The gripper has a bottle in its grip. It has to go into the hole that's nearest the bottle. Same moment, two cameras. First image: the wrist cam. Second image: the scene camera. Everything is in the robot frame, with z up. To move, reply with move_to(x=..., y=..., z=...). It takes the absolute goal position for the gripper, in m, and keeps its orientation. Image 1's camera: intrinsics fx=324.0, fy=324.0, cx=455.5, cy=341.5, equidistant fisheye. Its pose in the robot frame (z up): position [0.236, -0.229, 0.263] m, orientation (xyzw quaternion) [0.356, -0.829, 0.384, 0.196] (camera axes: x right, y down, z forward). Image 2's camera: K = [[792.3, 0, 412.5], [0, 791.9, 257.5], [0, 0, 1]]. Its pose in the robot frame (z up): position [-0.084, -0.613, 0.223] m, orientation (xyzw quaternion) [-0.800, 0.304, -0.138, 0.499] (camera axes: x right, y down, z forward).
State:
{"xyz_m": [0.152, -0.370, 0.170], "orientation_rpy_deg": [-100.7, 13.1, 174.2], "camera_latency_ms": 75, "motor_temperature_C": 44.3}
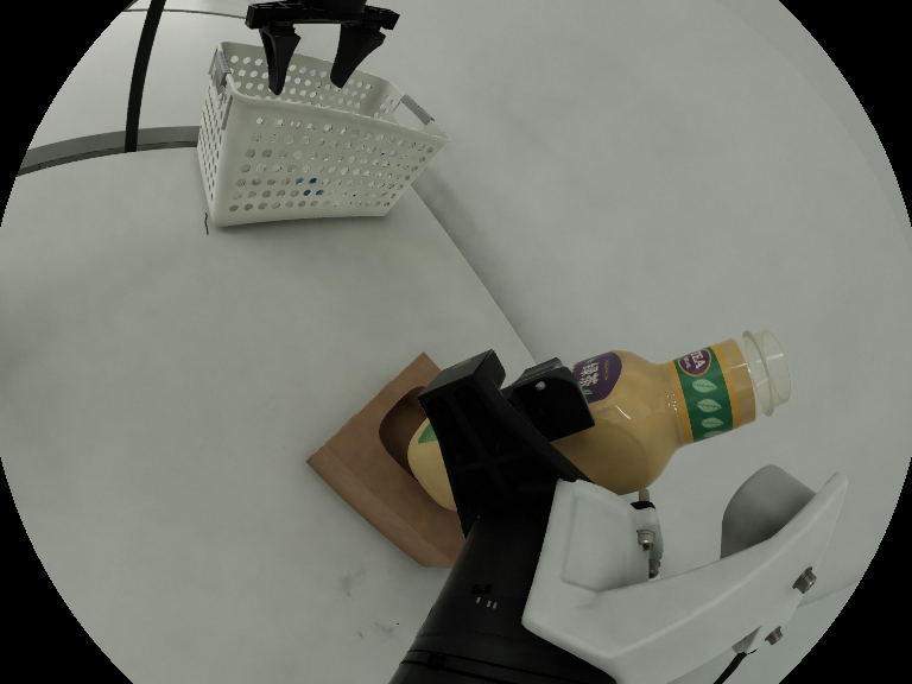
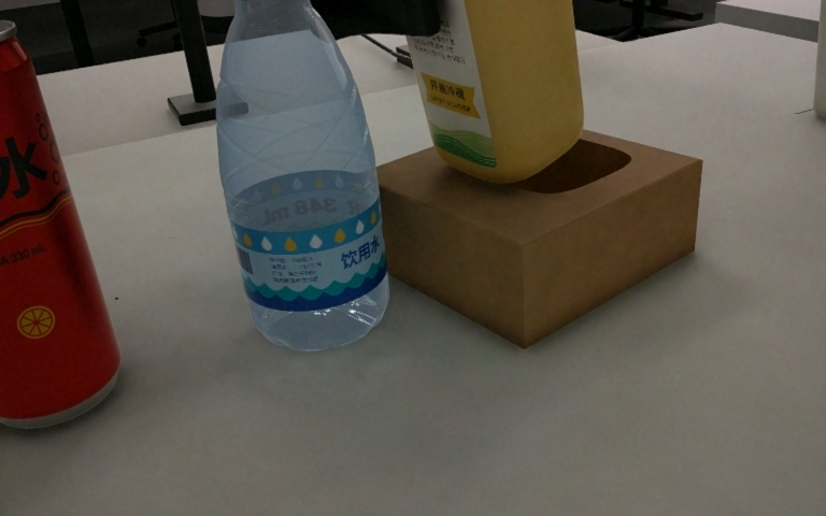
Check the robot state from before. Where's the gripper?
[0.152, -0.370, 0.170]
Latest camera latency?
75 ms
